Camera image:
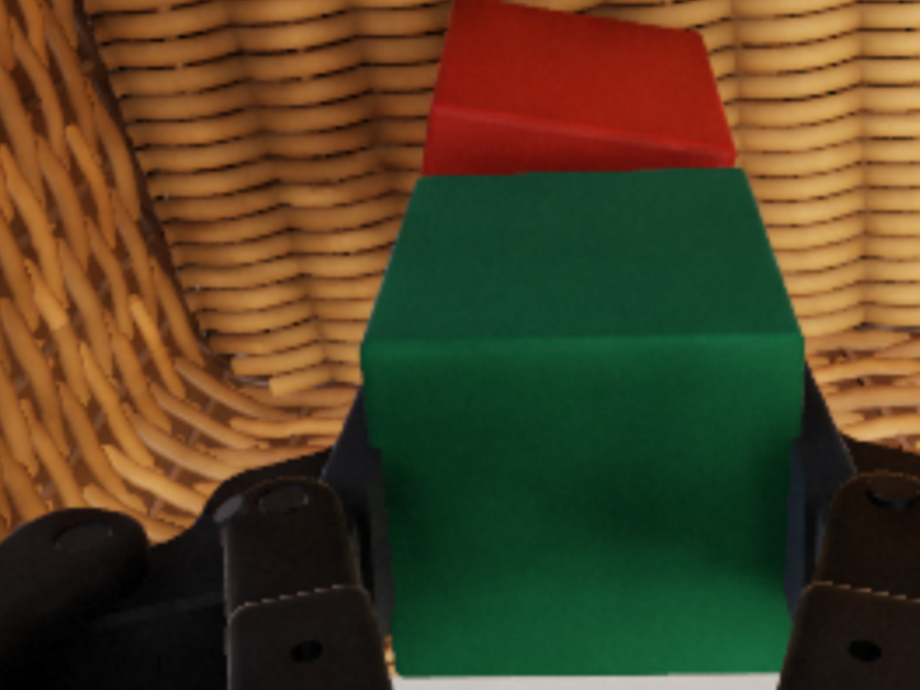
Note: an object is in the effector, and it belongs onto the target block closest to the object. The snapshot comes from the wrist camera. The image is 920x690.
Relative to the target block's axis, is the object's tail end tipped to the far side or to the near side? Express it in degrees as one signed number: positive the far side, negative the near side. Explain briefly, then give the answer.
Leading end at (584, 310)
30 mm back along its center line: (585, 422)
If it were straight, that would be at (590, 444)
The difference has a component of 20.6 px to the near side
At about 5.7 px/mm, that's 20.6 / 5.7 = 3.6 mm
Its tail end leans asin(3.6 / 30) = 7° that way, so its leading end points to the far side
Answer: -7
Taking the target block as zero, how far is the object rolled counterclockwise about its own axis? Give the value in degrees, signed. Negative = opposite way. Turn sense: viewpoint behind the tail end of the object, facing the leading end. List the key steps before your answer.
Across its leading end, its midline runs from (427, 313) to (743, 306)
Matched to the target block, that would run from (428, 285) to (739, 334)
So it's rolled about 12° counterclockwise
Answer: 12
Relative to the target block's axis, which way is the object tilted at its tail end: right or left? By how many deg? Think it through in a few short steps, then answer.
Leading end at (584, 310)
30 mm back along its center line: (585, 422)
If it were straight, that would be at (590, 444)
The difference has a component of 4.3 px left
At about 7.43 px/mm, that's 4.3 / 7.43 = 0.6 mm
Its tail end leans asin(0.6 / 30) = 1° that way, so its leading end points right
Answer: 1° left
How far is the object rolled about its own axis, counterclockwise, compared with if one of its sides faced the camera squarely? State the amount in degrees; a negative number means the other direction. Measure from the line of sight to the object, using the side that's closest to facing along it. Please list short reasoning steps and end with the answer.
Across its leading end, its midline runs from (427, 313) to (743, 306)
Square to the camera, that would run from (427, 310) to (743, 309)
So it's rolled about 1° counterclockwise
Answer: 1
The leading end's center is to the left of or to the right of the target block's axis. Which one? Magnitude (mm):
3.7 mm right
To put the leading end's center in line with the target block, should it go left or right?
left
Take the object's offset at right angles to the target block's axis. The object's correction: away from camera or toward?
Toward the camera.
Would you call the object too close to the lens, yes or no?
No
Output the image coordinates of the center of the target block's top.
(560, 259)
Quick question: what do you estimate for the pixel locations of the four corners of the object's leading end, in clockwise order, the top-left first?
(415, 173), (745, 163), (740, 436), (438, 442)
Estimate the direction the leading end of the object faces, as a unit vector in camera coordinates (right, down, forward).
[0.03, -0.34, 0.94]
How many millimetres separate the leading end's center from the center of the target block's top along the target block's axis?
11.0 mm
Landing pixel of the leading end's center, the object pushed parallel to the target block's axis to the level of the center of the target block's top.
(582, 270)
